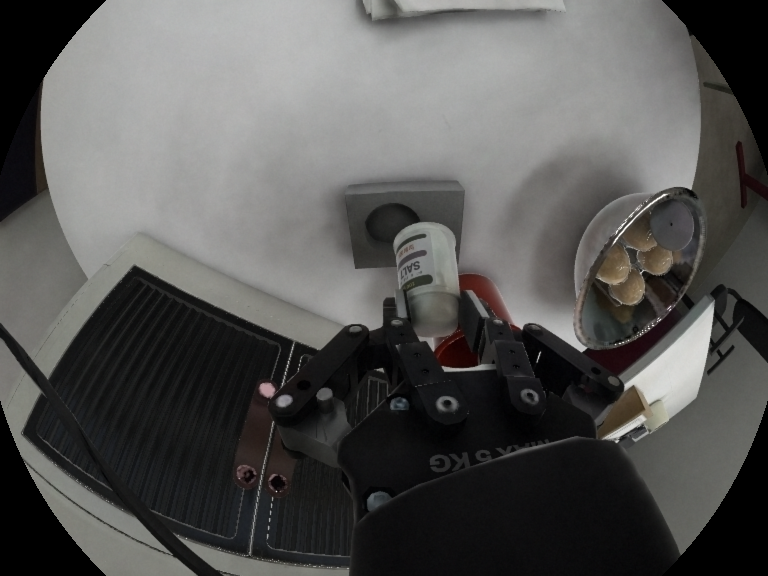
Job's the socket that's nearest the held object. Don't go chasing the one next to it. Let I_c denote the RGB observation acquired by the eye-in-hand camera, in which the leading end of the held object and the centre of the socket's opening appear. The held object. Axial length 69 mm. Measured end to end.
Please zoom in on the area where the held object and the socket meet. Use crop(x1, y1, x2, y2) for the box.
crop(280, 160, 500, 380)
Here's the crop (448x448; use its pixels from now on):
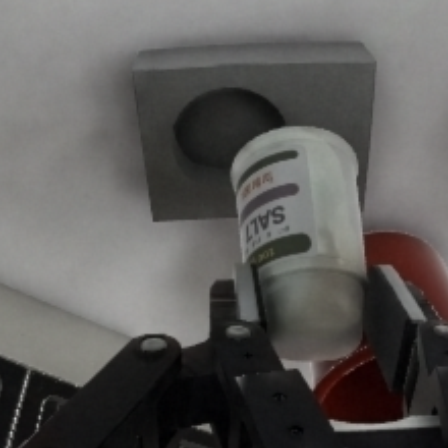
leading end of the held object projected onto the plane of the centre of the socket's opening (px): (286, 140)
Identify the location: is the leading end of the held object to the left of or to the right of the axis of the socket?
right
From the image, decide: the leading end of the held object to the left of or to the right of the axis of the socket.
right
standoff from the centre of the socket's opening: 22.6 mm
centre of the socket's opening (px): (230, 142)
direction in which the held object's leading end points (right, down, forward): [-0.02, -0.86, 0.52]
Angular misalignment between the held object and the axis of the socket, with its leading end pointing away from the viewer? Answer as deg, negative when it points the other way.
-20
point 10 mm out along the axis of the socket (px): (230, 154)
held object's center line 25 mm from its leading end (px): (301, 227)
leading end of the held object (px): (293, 169)
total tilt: 20 deg
